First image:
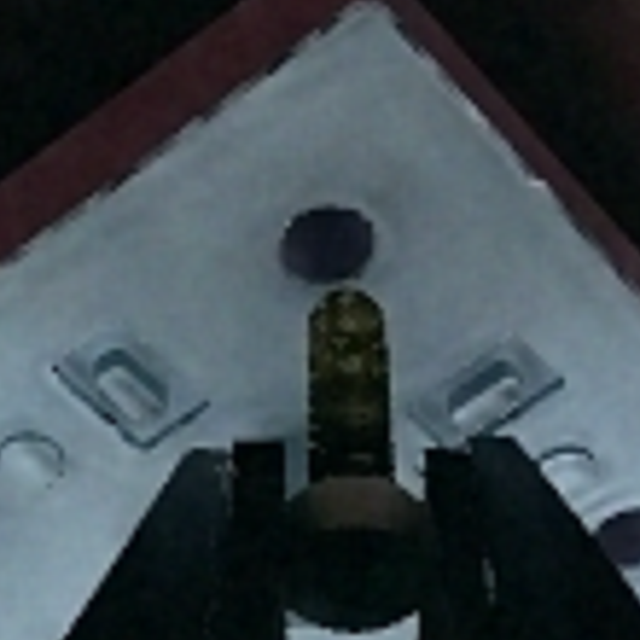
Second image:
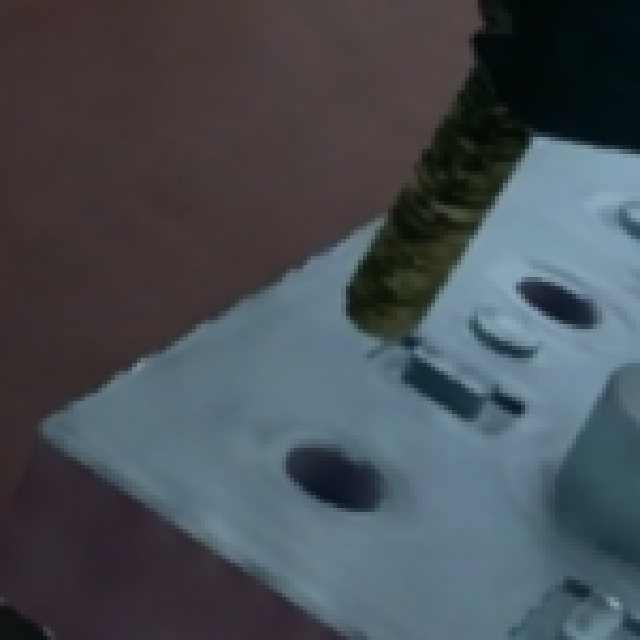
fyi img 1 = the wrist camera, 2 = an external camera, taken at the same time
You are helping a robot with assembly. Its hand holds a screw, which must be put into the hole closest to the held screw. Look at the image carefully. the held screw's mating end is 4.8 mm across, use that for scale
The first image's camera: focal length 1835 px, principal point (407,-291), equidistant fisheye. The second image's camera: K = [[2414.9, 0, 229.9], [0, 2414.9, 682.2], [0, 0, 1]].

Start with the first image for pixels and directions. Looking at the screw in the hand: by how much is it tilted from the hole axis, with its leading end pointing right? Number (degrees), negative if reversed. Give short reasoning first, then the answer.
Leading end at (345,310)
20 mm back along its center line: (352,524)
If it were straight, that would be at (393,519)
The difference has a component of 40.9 px left
At about 18.58 px/mm, that's 40.9 / 18.58 = 2.2 mm
Its tail end leans asin(2.2 / 20) = 6° that way, so its leading end points right
So: +6
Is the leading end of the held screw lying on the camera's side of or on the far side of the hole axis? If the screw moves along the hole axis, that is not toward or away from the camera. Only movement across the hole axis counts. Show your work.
The first image: leading end at (345,310), hole at (327,248)
The second image: leading end at (372,322), hole at (335,475)
Let g be the gap along the axis, d the offset away from the first image's camera, and s the offset to the right in the first image
s ≈ 0.3 mm
In the first image it looks 4.1 mm out along the axis: 0.56 g + 0.83 d = 4.1
In the second image it looks 8.9 mm out along the axis: 0.87 g + 0.37 d + 0.33 s = 8.9
Solving: g = 11.2 mm, d = -2.6 mm
So: Camera's side
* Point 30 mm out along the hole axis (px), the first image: (392,539)
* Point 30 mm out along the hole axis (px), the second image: (549,40)
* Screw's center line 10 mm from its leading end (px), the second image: (453,186)
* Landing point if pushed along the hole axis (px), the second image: (299,474)
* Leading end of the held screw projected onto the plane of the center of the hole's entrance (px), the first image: (325,216)
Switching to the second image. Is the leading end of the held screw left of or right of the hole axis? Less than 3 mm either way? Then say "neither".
neither
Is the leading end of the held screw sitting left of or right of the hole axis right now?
Left
